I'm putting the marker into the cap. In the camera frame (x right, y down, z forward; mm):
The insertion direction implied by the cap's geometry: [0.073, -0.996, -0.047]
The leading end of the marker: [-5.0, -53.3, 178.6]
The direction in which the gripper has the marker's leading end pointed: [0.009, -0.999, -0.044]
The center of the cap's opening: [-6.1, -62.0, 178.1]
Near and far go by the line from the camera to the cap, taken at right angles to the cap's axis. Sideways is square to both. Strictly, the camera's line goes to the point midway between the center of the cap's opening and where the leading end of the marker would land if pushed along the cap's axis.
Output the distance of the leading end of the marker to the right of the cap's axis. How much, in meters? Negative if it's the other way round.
0.0017

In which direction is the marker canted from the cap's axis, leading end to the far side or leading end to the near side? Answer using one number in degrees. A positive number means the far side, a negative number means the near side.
0

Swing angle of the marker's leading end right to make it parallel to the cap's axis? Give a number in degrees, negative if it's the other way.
4
